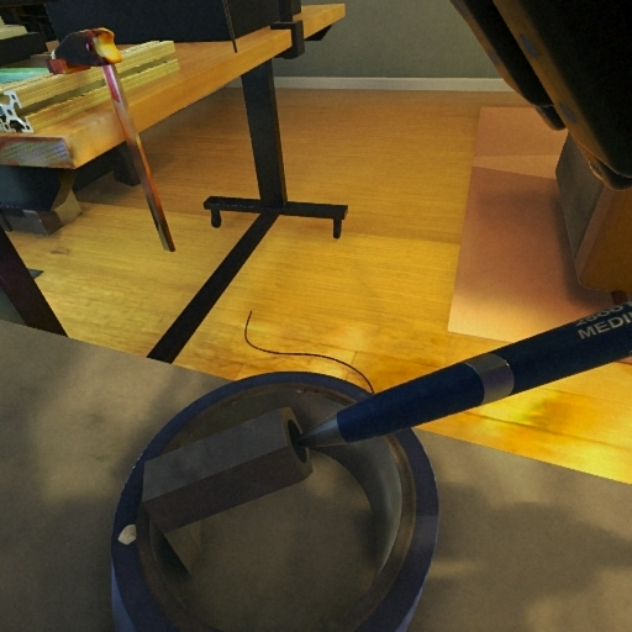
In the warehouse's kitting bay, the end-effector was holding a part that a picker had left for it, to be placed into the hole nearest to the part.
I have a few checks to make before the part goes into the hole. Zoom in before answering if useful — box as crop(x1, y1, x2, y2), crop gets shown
crop(260, 340, 430, 510)
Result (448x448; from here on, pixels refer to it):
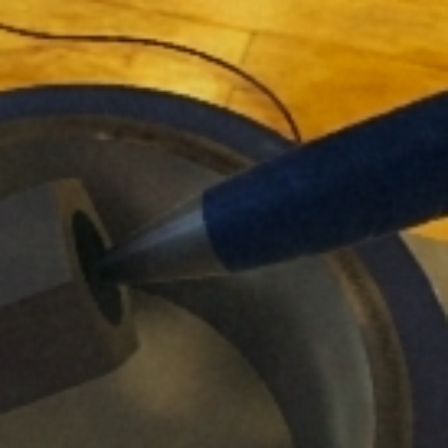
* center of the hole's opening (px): [97, 267]
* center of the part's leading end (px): [102, 270]
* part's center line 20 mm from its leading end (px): [277, 210]
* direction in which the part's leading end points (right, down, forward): [-0.86, 0.39, 0.34]
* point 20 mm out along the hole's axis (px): [276, 197]
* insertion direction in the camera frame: [-0.92, 0.39, 0.10]
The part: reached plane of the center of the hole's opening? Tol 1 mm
yes
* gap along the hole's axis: 0.8 mm
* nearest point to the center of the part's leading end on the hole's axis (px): [104, 264]
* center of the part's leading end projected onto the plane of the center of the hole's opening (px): [95, 273]
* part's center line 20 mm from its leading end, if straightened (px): [284, 200]
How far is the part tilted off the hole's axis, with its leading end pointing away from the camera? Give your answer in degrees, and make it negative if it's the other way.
14
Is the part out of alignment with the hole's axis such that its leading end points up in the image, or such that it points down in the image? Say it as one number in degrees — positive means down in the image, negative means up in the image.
-2
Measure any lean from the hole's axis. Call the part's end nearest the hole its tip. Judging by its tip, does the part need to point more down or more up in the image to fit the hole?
down
